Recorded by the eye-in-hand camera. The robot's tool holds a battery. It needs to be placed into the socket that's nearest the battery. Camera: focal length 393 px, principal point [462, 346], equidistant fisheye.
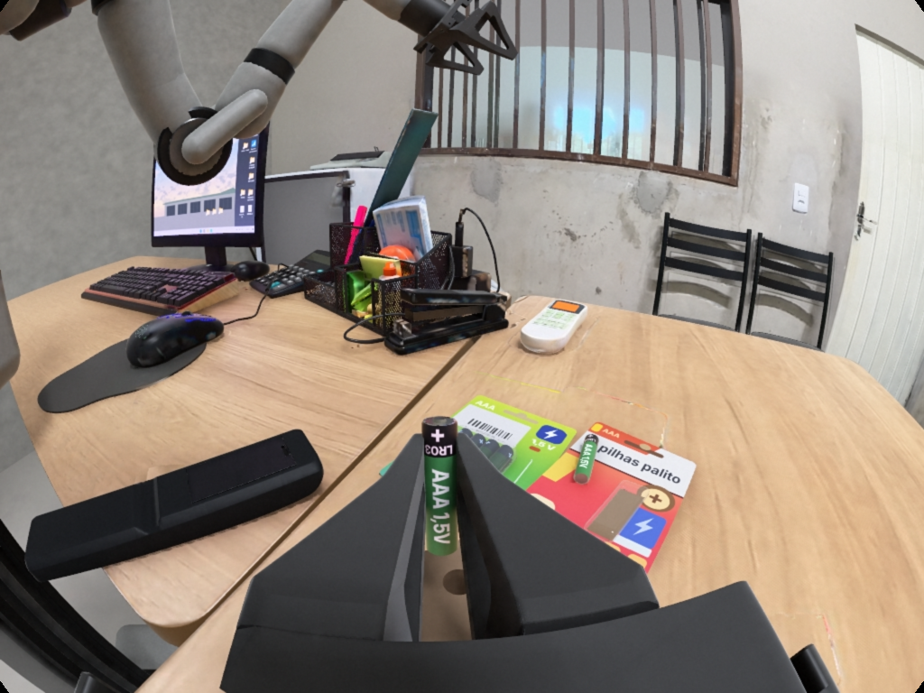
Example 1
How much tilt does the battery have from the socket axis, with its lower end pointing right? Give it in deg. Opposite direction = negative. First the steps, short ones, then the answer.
Lower end at [442, 547]
30 mm back along its center line: [440, 464]
If it were straight, that would be at [442, 482]
The difference has a component of 4.0 px left
At about 3.55 px/mm, that's 4.0 / 3.55 = 1.1 mm
Its back end leans asin(1.1 / 30) = 2° that way, so its lower end points right
So: 2

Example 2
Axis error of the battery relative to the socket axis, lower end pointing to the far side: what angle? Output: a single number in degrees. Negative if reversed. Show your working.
If it were straight, the battery would be seen about 37° from end-on
It's seen about 55° from end-on
Its back end leans 55 - 37 = 18° to the far side, so its lower end points to the near side
So: -18

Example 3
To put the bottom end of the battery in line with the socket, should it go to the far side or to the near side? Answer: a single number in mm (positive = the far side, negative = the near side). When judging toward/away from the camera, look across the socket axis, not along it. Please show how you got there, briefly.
Lower end at [442, 547], socket at [458, 581]
Gap along the axis ≈ 25.3 mm
Pushed straight in, it lands at [441, 586]
Its miss has a component of 5.5 px to the near side
Scale that way ≈ 2.19 px/mm
Offset = 5.5 / 2.19 = 2.5 mm
So: 2.5
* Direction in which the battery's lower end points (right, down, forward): [0.00, 0.99, 0.11]
